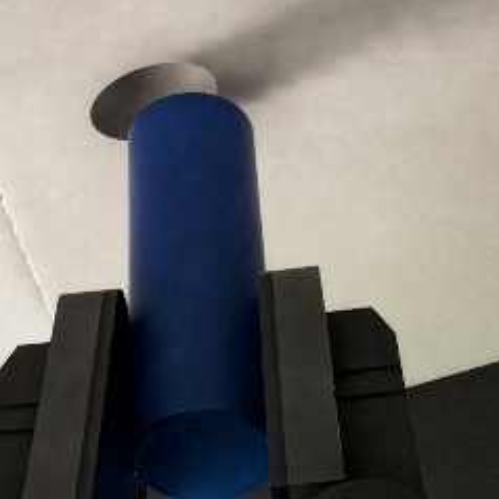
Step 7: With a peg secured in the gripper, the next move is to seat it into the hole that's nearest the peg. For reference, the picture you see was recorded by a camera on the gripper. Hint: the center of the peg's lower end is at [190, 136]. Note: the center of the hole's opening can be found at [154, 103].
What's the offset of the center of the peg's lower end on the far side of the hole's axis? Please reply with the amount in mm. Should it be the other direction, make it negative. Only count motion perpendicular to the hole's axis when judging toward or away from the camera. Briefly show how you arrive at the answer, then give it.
Leading end at [190, 136], hole at [154, 103]
Gap along the axis ≈ 7.3 mm
Pushed straight in, it lands at [176, 90]
Its miss has a component of 5.8 px toward the camera
Scale that way ≈ 4.23 px/mm
Offset = 5.8 / 4.23 = 1.4 mm
So: -1.4

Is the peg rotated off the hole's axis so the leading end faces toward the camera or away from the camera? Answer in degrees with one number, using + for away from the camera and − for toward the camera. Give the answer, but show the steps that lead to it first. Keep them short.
If it were straight, the peg would be seen about 58° from end-on
It's seen about 44° from end-on
Its rear end leans 58 - 44 = 14° toward the camera, so its leading end points away from the camera
So: 14

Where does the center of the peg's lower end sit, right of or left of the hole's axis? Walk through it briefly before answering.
Leading end at [190, 136], hole at [154, 103]
Gap along the axis ≈ 7.3 mm
Pushed straight in, it lands at [176, 90]
Its miss has a component of 24.9 px right
Scale that way ≈ 7.67 px/mm
Offset = 24.9 / 7.67 = 3.2 mm
So: Right

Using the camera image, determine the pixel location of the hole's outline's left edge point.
[92, 122]

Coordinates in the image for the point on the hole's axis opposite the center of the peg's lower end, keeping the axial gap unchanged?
[168, 149]
